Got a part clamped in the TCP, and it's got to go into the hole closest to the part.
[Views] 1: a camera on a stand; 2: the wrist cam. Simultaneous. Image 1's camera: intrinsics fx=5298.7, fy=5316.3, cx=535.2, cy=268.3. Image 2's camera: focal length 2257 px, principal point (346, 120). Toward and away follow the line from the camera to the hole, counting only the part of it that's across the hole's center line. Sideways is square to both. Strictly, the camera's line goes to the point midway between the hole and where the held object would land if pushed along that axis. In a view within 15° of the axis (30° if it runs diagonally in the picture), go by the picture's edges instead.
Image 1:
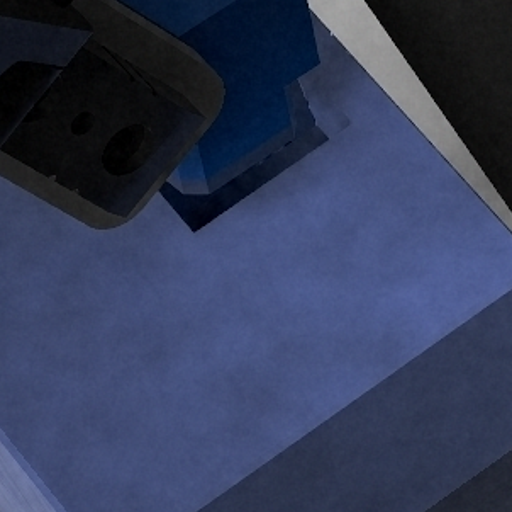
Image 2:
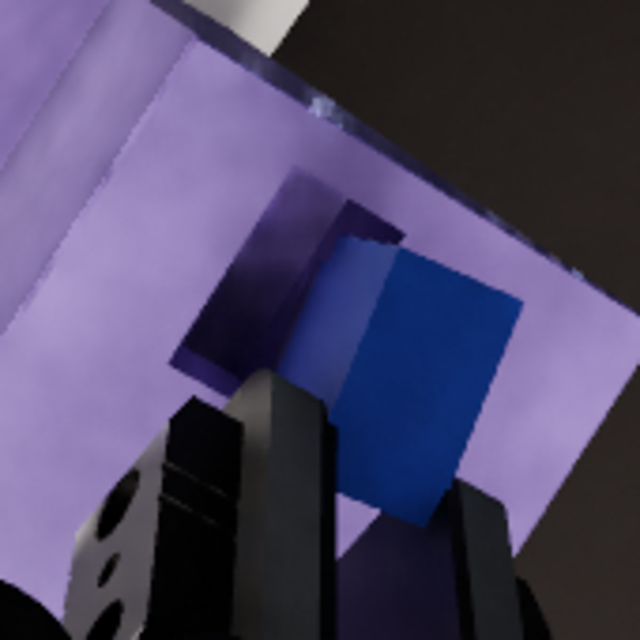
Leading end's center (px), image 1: (230, 149)
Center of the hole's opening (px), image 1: (241, 140)
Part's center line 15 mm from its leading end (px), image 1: (208, 52)
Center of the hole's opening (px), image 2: (288, 298)
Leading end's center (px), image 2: (320, 354)
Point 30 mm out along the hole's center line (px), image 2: (401, 404)
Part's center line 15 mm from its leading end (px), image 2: (373, 373)
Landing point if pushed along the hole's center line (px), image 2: (303, 338)
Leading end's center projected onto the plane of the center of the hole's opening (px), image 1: (240, 173)
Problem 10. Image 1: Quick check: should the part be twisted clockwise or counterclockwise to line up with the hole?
clockwise
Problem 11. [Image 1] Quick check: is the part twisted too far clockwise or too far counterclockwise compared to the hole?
counterclockwise
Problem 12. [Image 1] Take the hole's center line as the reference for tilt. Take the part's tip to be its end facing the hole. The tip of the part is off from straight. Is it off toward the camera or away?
toward
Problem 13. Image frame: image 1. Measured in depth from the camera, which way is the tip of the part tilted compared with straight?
Toward the camera
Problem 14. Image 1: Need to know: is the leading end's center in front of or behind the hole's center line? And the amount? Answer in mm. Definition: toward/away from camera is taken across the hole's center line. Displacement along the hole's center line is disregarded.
4.3 mm in front
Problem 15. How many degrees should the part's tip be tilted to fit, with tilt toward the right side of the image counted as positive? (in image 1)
7°
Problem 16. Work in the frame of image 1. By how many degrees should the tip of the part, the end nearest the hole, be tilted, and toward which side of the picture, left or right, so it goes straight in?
7° to the right
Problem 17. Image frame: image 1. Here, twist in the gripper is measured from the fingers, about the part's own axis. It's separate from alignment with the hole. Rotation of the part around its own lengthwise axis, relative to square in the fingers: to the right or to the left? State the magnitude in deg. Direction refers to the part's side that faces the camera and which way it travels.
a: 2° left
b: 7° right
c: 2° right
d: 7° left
b
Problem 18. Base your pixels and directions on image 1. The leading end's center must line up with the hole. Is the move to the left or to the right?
Right
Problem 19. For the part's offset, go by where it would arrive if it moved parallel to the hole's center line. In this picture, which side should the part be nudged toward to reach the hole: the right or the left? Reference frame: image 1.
It should be nudged toward the right.
